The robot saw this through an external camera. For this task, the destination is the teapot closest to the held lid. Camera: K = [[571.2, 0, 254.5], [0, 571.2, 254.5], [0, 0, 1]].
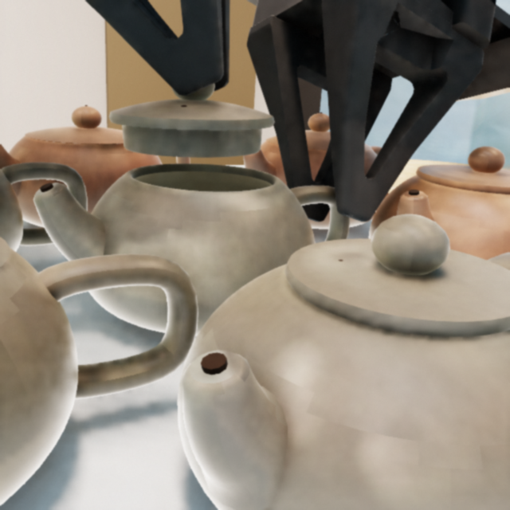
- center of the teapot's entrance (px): [204, 177]
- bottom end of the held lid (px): [193, 148]
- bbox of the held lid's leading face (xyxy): [123, 140, 260, 157]
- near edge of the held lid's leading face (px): [192, 157]
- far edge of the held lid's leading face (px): [193, 140]
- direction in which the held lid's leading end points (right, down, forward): [-0.03, 0.95, 0.30]
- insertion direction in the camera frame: [-0.06, 0.95, 0.31]
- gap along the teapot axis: 8.9 mm
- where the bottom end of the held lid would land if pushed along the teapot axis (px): [192, 176]
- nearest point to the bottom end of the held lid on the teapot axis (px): [205, 149]
